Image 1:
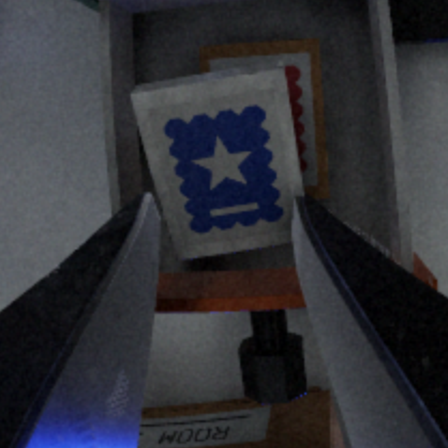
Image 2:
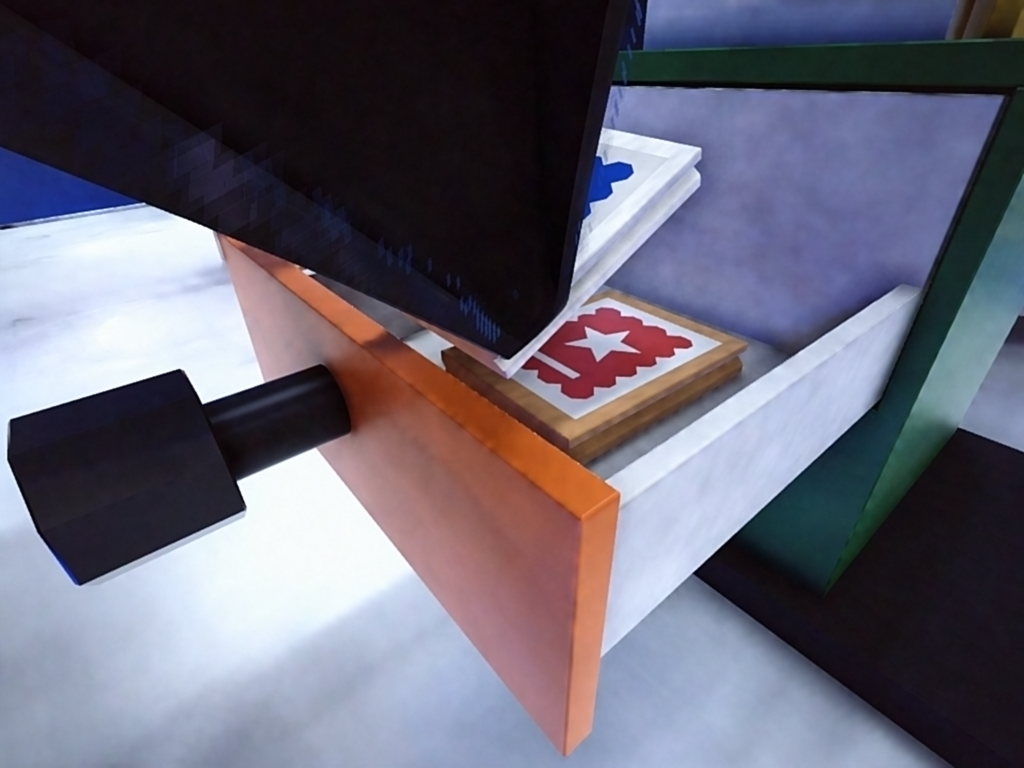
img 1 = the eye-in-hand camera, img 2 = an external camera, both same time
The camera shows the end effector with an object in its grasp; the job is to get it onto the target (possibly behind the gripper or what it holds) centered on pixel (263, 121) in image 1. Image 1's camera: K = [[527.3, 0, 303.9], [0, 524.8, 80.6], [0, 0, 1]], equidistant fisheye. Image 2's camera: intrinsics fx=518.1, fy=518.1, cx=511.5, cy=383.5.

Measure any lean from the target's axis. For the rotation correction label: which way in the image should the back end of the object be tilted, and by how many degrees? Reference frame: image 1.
Left, 9°
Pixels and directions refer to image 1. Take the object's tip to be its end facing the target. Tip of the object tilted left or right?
Left
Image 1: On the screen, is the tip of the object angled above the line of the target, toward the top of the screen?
Yes
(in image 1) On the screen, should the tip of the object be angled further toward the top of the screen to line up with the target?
No
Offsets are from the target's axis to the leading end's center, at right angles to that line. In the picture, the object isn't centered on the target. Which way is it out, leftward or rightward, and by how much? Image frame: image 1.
Leftward, 6.5 mm
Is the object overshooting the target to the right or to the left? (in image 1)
left
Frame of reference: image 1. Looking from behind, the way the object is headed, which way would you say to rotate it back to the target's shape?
Clockwise.
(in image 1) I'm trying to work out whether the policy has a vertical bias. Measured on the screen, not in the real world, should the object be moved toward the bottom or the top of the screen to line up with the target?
Top
